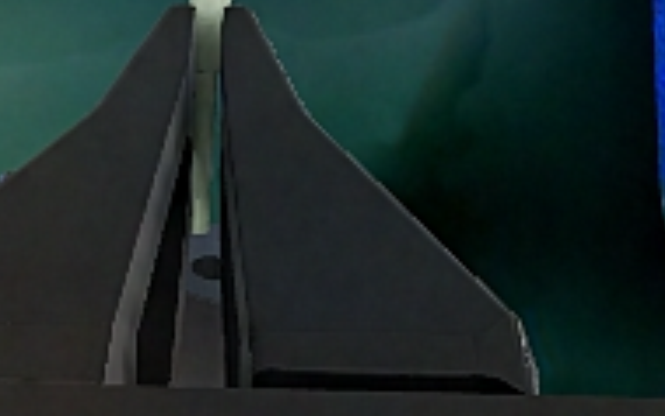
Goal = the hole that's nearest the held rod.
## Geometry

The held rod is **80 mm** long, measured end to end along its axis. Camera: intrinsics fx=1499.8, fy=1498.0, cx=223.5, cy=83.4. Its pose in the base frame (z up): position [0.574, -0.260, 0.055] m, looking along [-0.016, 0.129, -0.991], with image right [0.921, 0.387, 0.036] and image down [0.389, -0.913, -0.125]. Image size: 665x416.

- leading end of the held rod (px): (198, 231)
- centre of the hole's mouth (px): (212, 268)
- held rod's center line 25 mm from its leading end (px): (208, 37)
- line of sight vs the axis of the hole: 57.5°
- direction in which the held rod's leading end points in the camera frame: [-0.05, 0.94, 0.35]
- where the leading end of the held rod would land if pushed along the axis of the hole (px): (193, 276)
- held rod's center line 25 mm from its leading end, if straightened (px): (221, 45)

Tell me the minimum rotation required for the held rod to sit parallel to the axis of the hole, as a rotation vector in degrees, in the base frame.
[4, 3, -3]

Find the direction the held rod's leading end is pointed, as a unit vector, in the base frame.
[0.31, -0.83, -0.47]

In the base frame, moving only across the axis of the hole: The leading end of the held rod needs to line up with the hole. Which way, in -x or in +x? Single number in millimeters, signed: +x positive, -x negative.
1.8

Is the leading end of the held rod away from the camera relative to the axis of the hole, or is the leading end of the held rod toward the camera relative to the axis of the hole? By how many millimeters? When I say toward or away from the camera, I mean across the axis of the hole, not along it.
toward, 2.3 mm

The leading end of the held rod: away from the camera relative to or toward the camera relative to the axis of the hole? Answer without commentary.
toward

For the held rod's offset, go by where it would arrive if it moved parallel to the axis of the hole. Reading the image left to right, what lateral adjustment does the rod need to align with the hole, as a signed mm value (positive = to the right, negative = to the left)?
+2.2 mm

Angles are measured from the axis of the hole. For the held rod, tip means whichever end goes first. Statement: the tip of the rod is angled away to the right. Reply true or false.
true

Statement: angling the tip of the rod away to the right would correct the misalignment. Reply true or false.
false

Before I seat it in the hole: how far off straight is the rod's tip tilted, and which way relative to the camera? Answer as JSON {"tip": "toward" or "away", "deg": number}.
{"tip": "toward", "deg": 5.0}

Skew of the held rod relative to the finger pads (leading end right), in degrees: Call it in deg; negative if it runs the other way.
-2.1
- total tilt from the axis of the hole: 6.1°
